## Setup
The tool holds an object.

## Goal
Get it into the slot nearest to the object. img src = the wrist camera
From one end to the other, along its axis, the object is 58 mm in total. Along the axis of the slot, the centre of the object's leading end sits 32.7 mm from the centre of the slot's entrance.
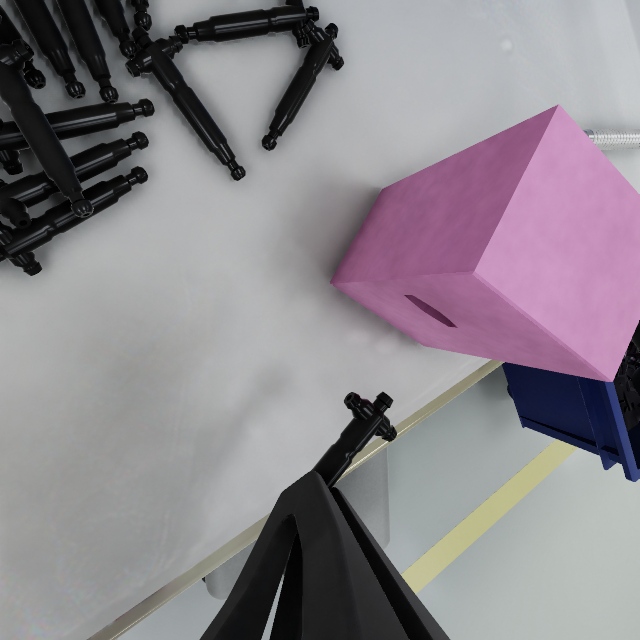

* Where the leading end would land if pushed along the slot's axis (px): (432, 308)
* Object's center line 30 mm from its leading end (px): (328, 470)
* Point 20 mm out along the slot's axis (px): (404, 362)
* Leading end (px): (387, 396)

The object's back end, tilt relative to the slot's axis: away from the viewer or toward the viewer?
Toward

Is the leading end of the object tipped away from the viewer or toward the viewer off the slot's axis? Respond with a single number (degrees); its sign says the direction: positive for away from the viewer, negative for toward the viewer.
3

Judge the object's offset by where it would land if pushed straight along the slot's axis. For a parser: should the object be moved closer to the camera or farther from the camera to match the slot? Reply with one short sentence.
It should be moved farther from the camera.

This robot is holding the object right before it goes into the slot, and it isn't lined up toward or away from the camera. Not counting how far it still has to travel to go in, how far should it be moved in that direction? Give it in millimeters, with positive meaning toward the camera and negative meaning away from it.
-3.7 mm

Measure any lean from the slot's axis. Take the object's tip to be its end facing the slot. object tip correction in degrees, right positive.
-11

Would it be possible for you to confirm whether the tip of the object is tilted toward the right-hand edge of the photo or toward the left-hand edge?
It is tilted toward the right-hand edge.
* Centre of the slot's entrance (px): (431, 311)
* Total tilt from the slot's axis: 12°
